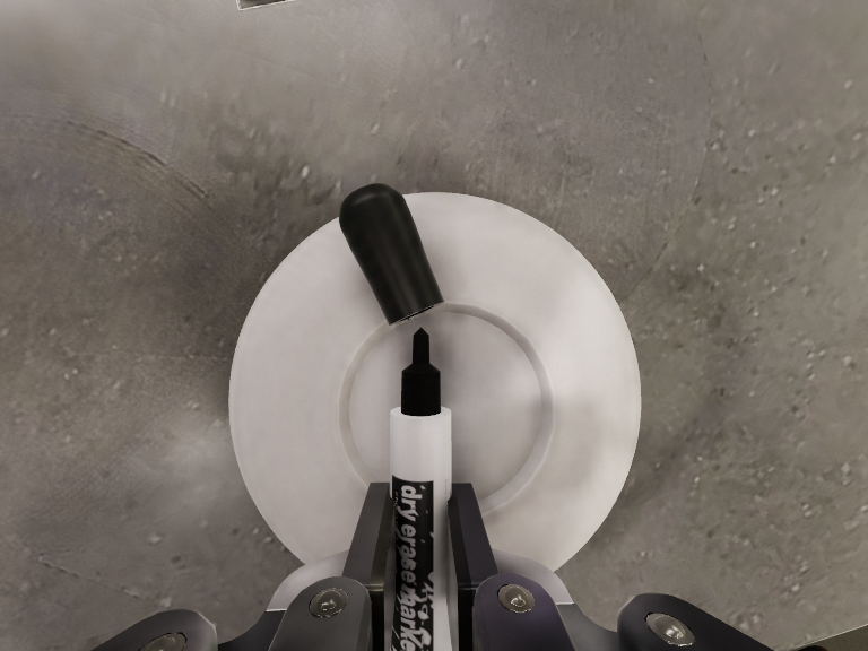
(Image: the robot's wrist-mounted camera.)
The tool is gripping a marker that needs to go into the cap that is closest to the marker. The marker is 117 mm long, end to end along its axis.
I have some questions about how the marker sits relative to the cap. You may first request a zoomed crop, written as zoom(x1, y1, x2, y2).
zoom(360, 270, 560, 470)
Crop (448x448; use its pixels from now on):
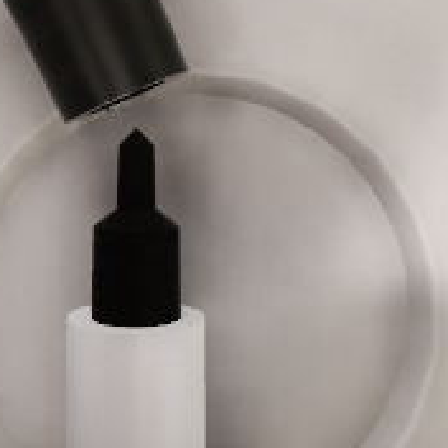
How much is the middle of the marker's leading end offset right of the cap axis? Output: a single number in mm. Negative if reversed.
0
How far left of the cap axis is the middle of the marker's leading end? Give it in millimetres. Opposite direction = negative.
0
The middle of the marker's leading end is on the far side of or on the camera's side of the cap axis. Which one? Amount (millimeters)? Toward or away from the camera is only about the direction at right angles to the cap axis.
Hard to tell from this view: probably between 11 mm to the camera's side and 15 mm to the far side. A closer look or another angle would help.
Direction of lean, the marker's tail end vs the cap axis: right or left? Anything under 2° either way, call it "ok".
left
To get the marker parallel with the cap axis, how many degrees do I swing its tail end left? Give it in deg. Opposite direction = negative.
-24
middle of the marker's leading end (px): (136, 127)
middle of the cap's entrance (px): (127, 97)
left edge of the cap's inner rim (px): (86, 115)
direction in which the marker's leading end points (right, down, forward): [0.00, -1.00, 0.00]
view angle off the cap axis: 87°
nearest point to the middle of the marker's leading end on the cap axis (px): (140, 126)
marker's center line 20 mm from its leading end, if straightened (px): (209, 291)
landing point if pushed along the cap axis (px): (122, 95)
